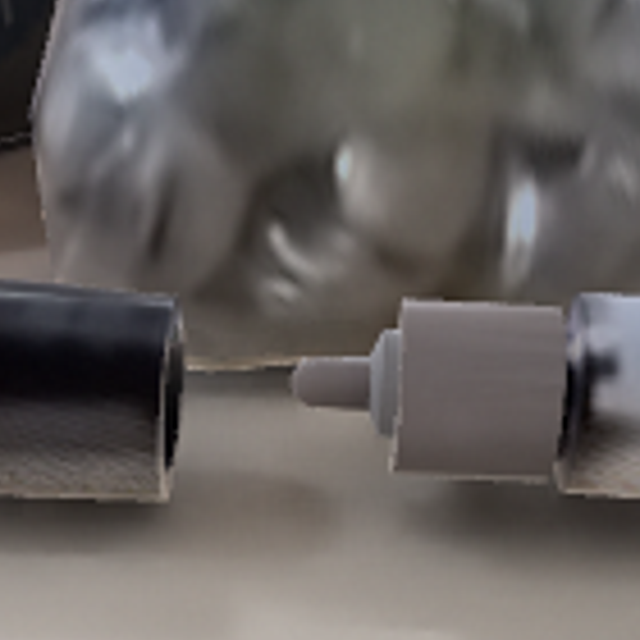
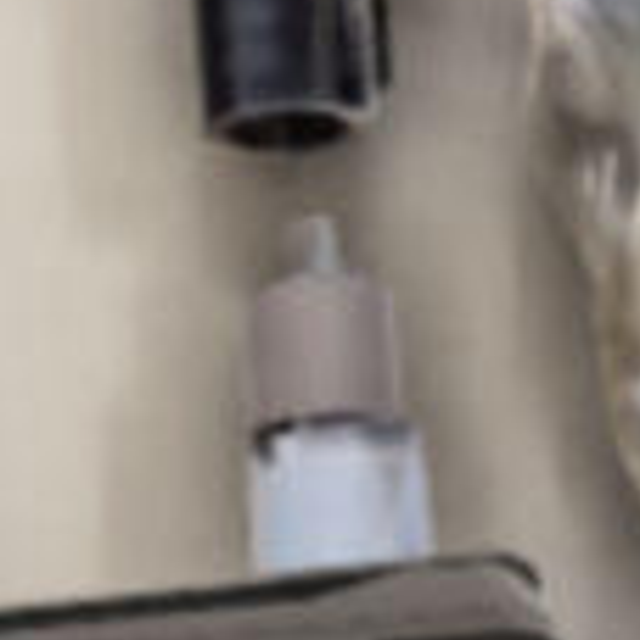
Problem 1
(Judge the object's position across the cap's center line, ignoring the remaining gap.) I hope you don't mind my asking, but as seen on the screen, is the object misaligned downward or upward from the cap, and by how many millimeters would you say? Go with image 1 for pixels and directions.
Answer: Upward, 2.5 mm

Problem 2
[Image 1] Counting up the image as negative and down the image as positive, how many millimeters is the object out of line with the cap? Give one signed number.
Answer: -2.5 mm
